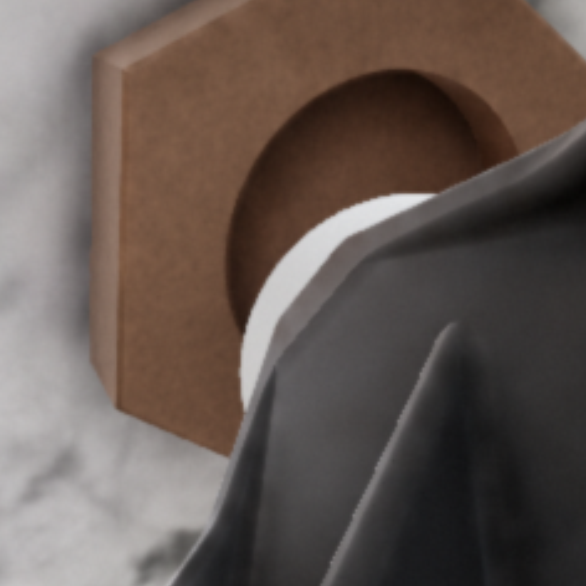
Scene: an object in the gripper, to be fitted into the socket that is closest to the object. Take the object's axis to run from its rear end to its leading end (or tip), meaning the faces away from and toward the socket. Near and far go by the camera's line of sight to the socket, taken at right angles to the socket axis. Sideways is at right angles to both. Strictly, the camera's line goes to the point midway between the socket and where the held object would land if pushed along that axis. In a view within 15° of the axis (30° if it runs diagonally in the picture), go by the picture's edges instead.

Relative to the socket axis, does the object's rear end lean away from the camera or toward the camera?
Toward
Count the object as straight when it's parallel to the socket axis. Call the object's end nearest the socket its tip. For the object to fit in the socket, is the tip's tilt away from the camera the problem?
Yes
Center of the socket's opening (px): (385, 246)
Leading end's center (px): (401, 360)
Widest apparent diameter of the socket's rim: 347 px
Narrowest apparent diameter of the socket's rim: 283 px
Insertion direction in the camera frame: [-0.40, -0.37, 0.84]
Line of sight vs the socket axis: 34°
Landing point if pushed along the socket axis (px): (344, 317)
